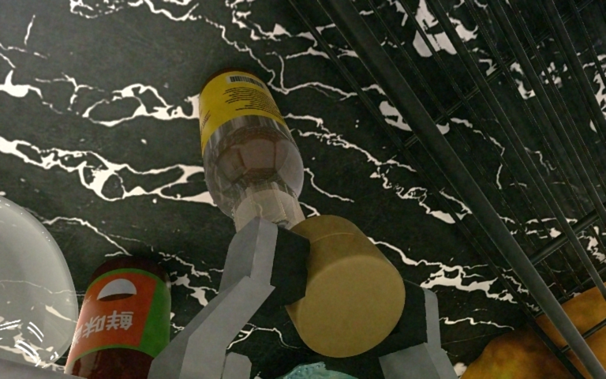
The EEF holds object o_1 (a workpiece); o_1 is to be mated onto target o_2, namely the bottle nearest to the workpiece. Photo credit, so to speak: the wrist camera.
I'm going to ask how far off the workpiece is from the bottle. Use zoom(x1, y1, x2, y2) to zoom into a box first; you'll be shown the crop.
zoom(170, 160, 380, 370)
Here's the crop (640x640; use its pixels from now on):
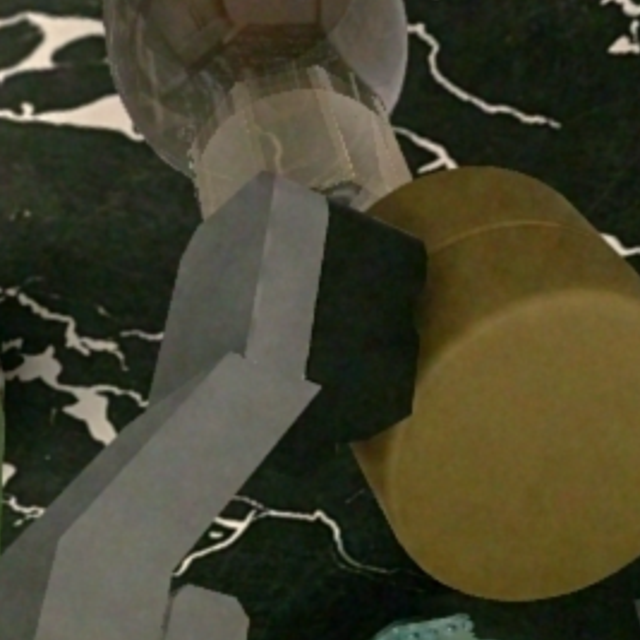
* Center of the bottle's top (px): (323, 266)
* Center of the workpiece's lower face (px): (456, 306)
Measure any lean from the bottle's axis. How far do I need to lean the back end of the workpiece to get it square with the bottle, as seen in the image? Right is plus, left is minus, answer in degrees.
-7°
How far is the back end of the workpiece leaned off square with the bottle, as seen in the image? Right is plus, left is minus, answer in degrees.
7°
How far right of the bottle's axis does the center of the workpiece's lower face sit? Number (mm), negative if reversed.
+11
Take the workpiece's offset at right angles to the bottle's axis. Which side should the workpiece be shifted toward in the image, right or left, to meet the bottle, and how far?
Left, 11 mm
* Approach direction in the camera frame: [-0.20, -0.46, 0.86]
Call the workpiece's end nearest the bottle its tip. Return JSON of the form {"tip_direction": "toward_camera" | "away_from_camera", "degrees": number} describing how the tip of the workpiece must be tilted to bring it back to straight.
{"tip_direction": "toward_camera", "degrees": 7}
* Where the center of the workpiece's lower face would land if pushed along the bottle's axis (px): (425, 228)
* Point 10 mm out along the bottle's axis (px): (339, 324)
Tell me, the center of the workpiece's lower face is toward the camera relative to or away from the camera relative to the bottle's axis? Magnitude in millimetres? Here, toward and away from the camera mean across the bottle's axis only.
0 mm
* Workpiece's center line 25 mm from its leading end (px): (552, 447)
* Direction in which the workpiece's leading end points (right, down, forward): [-0.28, -0.33, 0.90]
